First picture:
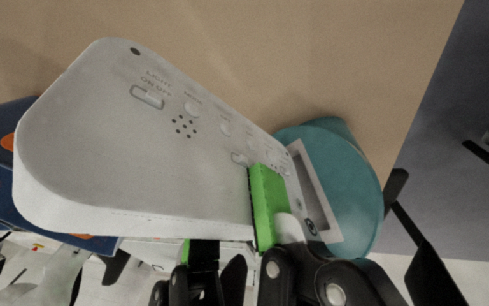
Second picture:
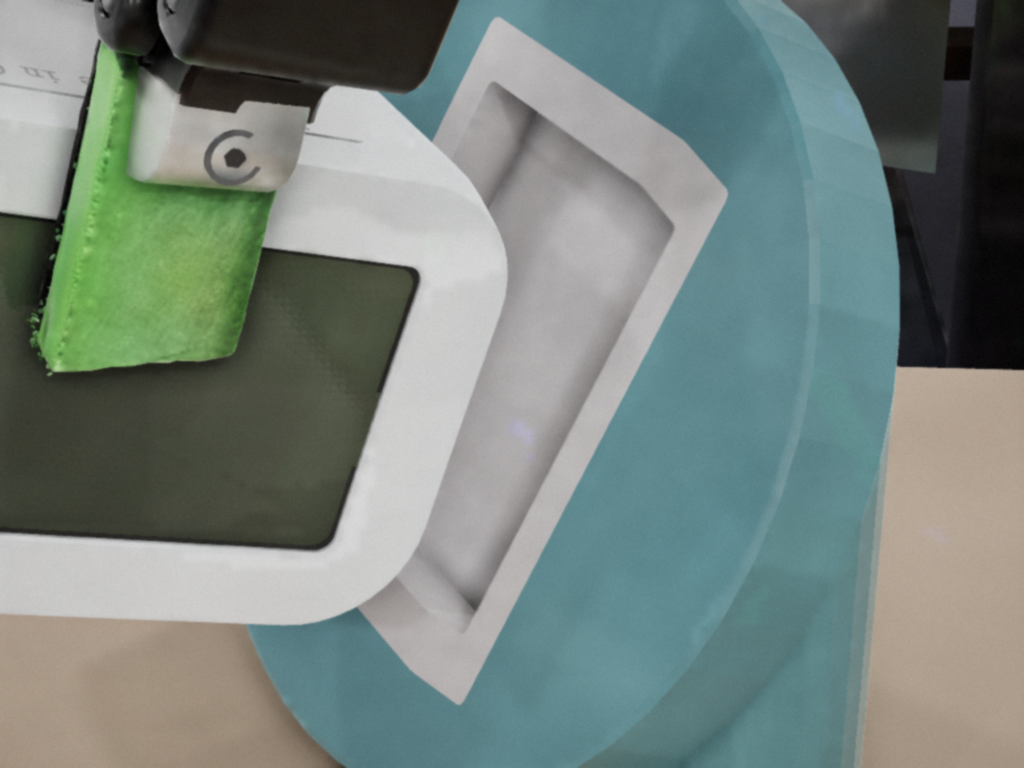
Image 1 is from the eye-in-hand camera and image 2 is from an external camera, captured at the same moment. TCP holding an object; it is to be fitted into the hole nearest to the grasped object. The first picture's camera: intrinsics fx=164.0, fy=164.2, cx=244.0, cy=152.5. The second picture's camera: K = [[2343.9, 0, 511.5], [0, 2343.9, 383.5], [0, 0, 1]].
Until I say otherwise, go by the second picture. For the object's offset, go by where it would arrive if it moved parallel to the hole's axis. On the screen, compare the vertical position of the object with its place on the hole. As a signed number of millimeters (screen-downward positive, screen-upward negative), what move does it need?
-1.5 mm
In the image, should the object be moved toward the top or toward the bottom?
Top
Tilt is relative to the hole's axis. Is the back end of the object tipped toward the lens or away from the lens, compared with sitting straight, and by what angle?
Away from the lens, 10°
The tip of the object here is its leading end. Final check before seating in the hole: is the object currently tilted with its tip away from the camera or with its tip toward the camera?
It is tilted with its tip 10° toward the camera.
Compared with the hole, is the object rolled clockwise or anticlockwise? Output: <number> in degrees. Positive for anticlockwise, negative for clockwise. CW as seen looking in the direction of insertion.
-1
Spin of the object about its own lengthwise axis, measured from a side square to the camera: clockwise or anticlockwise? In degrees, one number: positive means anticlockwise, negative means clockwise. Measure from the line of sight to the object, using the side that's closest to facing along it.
-24
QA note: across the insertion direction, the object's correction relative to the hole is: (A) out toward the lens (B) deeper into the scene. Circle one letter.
B
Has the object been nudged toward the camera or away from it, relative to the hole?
Toward it
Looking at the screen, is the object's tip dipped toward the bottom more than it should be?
No
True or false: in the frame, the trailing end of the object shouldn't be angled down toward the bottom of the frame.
True
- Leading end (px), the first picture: (277, 193)
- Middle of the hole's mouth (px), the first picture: (288, 194)
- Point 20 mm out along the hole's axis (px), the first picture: (274, 194)
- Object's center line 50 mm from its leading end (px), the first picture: (235, 178)
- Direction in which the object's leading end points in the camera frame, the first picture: [0.69, 0.36, 0.63]
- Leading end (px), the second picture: (407, 346)
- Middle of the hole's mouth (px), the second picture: (475, 352)
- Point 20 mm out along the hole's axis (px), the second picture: (369, 326)
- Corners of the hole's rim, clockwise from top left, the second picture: (491, 75), (681, 215), (459, 646), (300, 471)
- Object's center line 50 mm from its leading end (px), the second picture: (70, 308)
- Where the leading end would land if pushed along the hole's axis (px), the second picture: (479, 364)
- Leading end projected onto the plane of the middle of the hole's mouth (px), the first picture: (286, 193)
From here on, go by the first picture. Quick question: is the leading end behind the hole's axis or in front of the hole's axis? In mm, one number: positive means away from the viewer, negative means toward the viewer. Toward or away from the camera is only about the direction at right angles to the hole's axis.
2.1
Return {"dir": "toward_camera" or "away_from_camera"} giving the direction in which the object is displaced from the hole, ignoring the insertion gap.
{"dir": "away_from_camera"}
